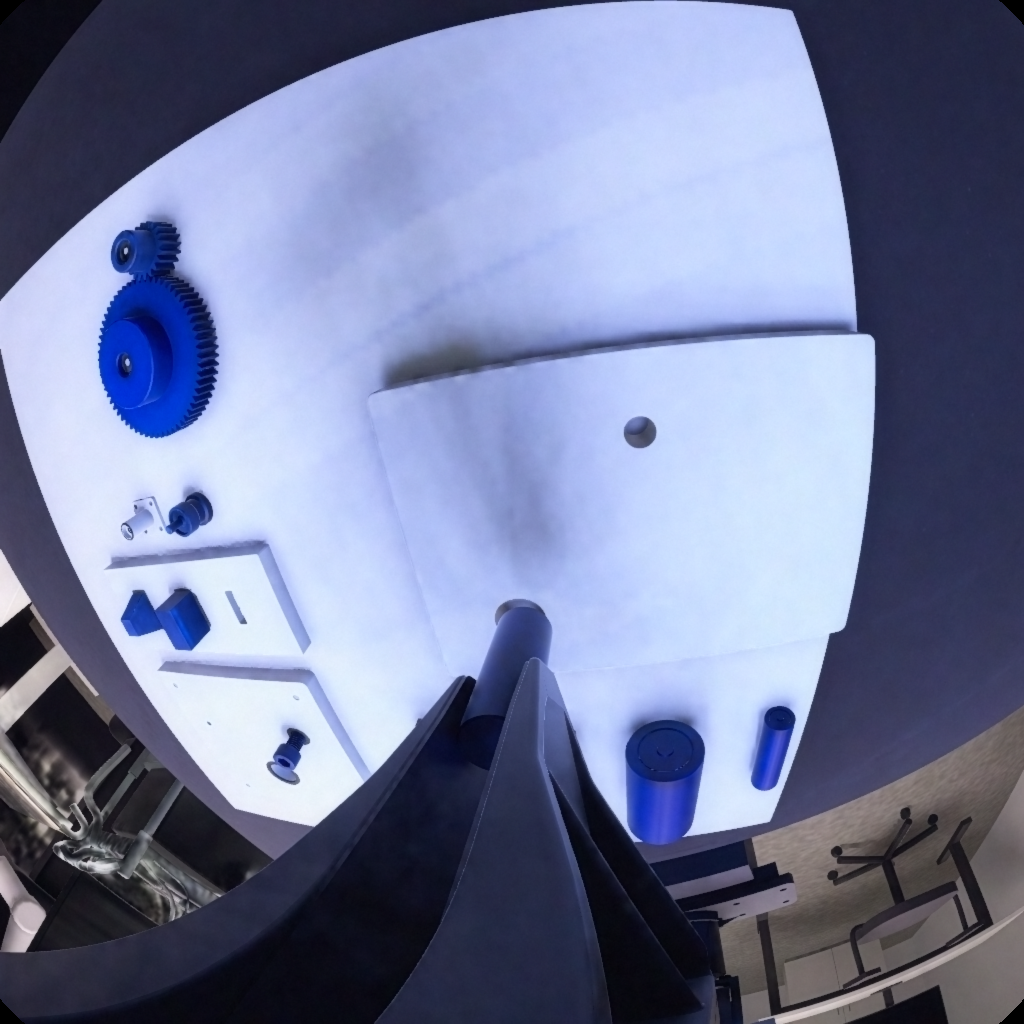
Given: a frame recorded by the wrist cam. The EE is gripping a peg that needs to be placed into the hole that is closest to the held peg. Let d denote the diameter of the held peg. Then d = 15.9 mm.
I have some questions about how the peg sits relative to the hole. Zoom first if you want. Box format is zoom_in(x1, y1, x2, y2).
zoom_in(370, 470, 790, 890)
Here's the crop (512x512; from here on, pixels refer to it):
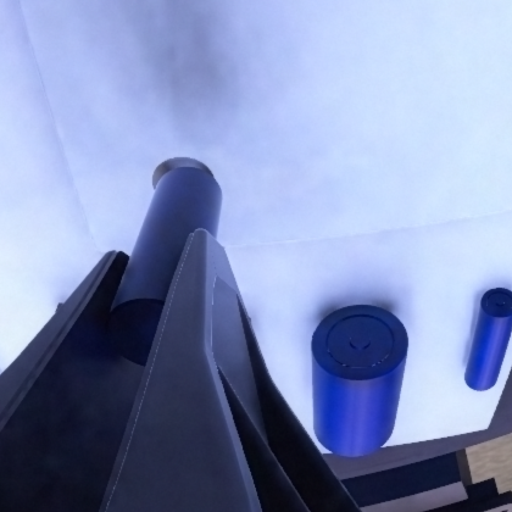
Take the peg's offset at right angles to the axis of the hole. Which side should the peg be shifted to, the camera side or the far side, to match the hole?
The far side, 11.5 mm.
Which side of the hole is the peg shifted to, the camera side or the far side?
The camera side, 11.5 mm.
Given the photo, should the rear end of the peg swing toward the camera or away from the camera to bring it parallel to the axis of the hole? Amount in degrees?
9.4° away
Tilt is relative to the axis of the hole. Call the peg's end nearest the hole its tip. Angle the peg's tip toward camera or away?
toward
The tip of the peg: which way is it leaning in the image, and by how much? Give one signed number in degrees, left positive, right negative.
-3.2°
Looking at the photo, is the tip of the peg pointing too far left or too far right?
It's pointing too far right.
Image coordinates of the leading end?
(188, 196)
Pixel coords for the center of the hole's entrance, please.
(183, 183)
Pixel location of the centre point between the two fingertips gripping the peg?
(161, 249)
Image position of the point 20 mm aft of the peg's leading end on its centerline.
(177, 241)
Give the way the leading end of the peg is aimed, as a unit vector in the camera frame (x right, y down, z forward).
[0.14, -0.25, 0.96]
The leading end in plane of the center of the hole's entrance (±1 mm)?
No
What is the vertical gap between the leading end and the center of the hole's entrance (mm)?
19.6
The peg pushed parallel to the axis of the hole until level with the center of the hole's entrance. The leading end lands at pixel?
(195, 149)
